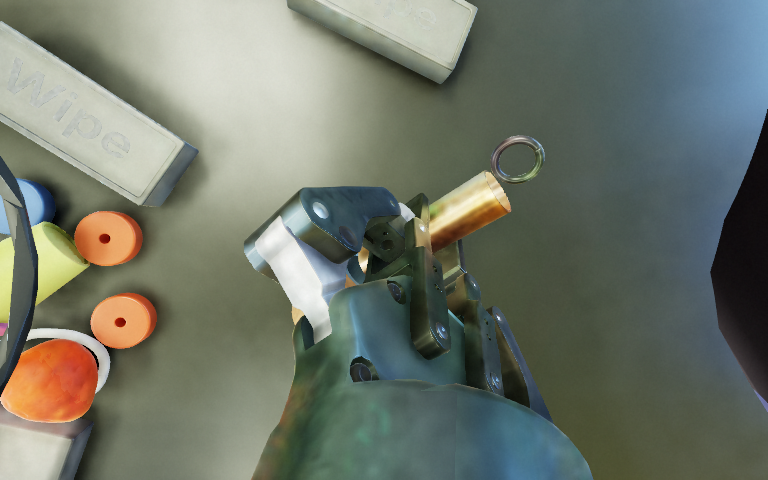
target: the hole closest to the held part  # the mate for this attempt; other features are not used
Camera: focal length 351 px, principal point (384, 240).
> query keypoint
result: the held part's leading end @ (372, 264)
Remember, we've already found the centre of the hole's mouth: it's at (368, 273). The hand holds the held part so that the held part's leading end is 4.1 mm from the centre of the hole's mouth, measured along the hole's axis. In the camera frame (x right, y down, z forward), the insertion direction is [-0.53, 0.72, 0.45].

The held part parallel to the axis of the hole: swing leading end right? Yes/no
yes

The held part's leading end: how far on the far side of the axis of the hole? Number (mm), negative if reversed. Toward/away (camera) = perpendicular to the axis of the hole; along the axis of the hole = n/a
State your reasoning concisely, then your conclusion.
Leading end at (372, 264), hole at (368, 273)
Gap along the axis ≈ 4.1 mm
Pushed straight in, it lands at (368, 269)
Its miss has a component of 3.8 px farther from the camera
Scale that way ≈ 0.91 px/mm
Offset = 3.8 / 0.91 = 4.2 mm
So: 4.2

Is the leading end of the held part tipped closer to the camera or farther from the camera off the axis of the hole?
farther

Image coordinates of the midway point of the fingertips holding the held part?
(427, 223)

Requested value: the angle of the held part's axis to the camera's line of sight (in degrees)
55 deg

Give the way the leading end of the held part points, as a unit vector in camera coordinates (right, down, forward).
[-0.73, 0.45, 0.52]

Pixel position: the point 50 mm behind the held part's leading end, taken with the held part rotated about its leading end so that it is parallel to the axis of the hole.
(420, 199)
